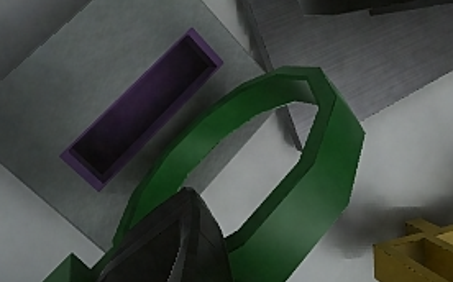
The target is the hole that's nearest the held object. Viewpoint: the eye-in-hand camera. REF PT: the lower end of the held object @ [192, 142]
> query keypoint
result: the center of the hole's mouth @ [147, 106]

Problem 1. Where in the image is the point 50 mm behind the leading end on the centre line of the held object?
[247, 184]
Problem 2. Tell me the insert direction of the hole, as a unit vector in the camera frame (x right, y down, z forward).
[-0.30, 0.01, 0.95]
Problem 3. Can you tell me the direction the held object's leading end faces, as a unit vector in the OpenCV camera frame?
[-0.29, 0.01, 0.96]
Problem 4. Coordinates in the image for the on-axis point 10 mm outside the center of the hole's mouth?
[152, 109]
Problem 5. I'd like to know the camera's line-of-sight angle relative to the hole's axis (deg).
11.6°
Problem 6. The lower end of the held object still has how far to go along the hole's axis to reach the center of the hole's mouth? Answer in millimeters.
Hard to tell when looking along the axis: roughly 0 to 12 mm. A side view would help.
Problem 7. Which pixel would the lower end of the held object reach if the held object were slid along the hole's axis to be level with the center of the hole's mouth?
[189, 140]
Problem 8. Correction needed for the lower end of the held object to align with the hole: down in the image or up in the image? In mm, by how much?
Up, 13.8 mm
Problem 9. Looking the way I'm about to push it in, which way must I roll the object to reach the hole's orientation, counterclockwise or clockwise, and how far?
Counterclockwise, 1.6°.
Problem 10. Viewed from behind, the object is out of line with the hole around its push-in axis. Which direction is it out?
Clockwise
